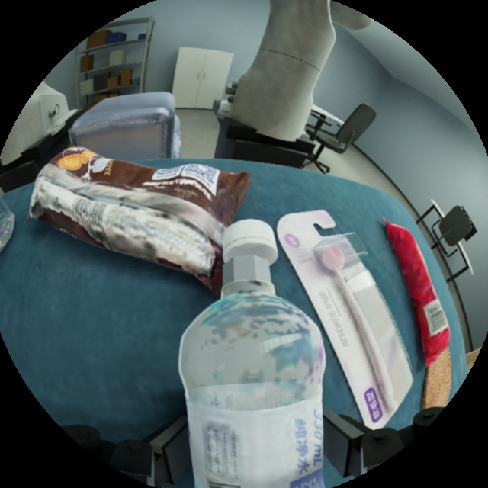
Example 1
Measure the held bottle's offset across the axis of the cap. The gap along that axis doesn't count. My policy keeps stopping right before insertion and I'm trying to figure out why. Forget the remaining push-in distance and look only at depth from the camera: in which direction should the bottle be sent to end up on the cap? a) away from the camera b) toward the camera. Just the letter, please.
a

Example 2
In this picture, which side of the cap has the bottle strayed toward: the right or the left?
It has strayed toward the left.

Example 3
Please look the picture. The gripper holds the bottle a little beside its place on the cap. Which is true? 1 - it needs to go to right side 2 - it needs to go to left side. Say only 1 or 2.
1

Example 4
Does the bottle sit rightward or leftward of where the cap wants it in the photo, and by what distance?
Leftward, 2.6 mm
